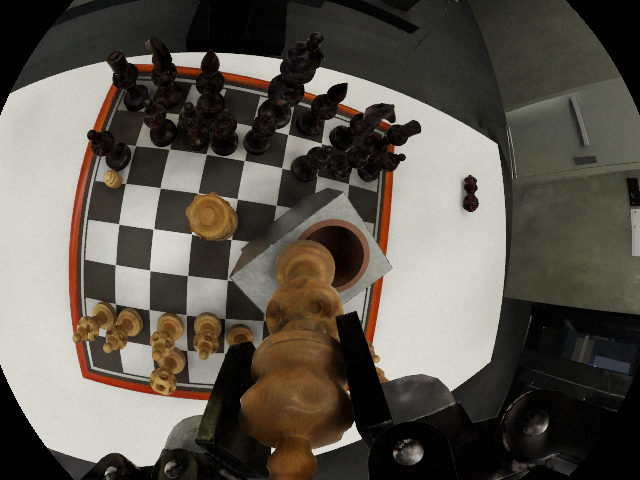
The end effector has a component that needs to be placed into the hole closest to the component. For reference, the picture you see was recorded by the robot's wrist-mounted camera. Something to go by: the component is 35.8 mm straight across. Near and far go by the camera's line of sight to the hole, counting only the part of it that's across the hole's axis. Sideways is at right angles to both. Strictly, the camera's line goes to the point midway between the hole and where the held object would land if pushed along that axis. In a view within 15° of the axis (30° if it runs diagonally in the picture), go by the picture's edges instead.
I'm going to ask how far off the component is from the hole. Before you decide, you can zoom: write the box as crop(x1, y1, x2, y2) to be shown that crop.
crop(110, 130, 460, 480)
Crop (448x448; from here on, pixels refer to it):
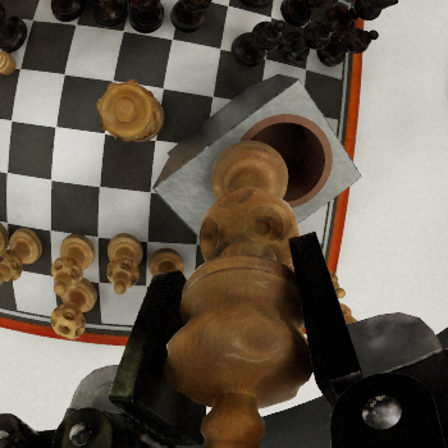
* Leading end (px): (249, 176)
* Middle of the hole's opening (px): (284, 164)
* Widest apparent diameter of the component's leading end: 76 px
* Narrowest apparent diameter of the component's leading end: 70 px
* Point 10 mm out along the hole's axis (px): (288, 171)
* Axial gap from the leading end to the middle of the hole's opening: 3 mm
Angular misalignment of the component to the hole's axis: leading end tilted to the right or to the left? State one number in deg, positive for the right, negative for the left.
5
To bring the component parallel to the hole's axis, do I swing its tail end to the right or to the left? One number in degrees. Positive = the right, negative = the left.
5
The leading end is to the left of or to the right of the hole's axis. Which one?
Left
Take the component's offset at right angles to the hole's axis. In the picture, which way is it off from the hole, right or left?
left
